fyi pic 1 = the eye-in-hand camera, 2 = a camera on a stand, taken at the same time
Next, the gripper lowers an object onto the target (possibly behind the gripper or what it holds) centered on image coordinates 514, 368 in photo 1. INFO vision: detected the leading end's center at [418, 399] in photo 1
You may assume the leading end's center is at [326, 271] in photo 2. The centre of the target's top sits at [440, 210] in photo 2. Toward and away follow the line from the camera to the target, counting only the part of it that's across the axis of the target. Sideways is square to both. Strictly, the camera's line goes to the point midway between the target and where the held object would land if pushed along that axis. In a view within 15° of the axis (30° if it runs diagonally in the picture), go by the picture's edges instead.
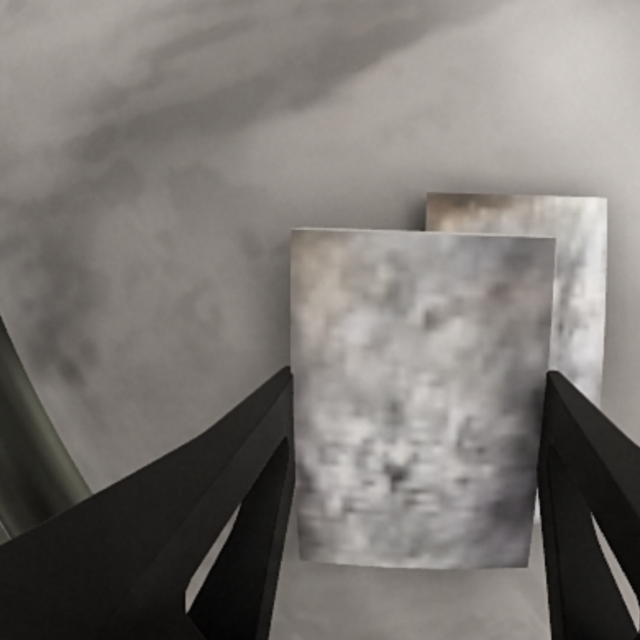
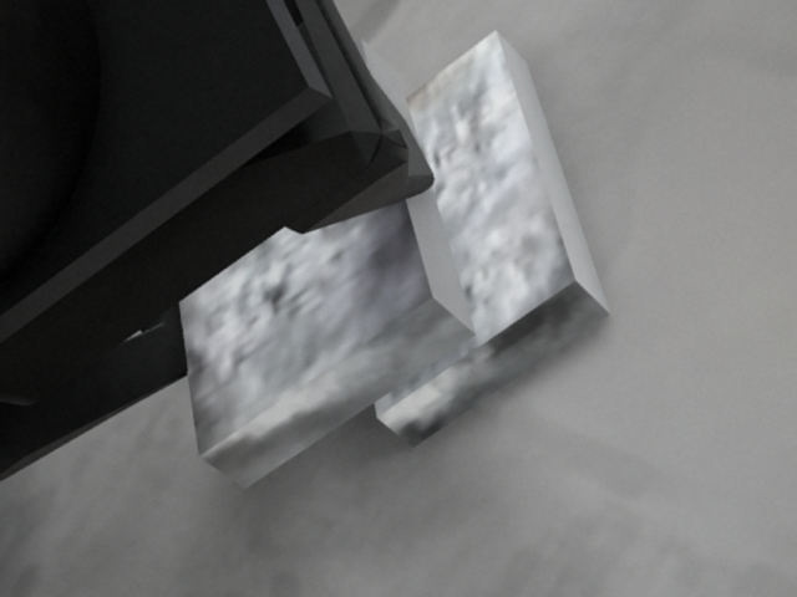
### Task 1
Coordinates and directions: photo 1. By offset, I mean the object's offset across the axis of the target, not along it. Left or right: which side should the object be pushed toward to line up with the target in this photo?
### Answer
right
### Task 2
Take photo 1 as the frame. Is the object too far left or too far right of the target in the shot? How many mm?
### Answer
Left, 21.9 mm
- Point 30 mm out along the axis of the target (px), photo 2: [335, 110]
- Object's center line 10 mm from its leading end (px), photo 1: [417, 415]
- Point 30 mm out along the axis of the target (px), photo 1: [537, 399]
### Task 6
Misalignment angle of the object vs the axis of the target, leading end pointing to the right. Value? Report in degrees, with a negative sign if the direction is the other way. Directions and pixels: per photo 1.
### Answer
-0.8
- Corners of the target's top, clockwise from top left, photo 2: [329, 154], [497, 28], [577, 279], [375, 419]
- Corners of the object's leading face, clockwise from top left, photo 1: [305, 227], [542, 235], [519, 539], [309, 532]
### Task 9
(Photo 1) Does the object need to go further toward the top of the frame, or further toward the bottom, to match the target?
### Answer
Further toward the top
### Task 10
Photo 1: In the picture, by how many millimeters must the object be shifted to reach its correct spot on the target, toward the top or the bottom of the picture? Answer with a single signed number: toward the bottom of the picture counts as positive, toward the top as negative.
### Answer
-5.2 mm
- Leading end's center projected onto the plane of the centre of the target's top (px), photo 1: [419, 391]
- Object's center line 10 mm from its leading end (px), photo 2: [291, 242]
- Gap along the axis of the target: 7.8 mm
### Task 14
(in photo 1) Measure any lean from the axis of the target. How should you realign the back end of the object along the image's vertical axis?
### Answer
Tilt it up
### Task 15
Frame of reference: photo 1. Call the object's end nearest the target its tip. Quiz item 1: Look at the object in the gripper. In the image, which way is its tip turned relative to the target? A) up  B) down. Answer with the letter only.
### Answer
A
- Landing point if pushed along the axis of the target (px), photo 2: [353, 295]
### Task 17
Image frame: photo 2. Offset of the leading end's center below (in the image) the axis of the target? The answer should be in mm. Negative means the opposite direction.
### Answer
22.4
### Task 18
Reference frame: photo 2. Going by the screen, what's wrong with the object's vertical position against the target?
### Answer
It's low
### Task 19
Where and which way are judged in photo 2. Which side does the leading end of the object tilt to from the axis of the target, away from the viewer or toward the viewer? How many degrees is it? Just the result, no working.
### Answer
5.1° away
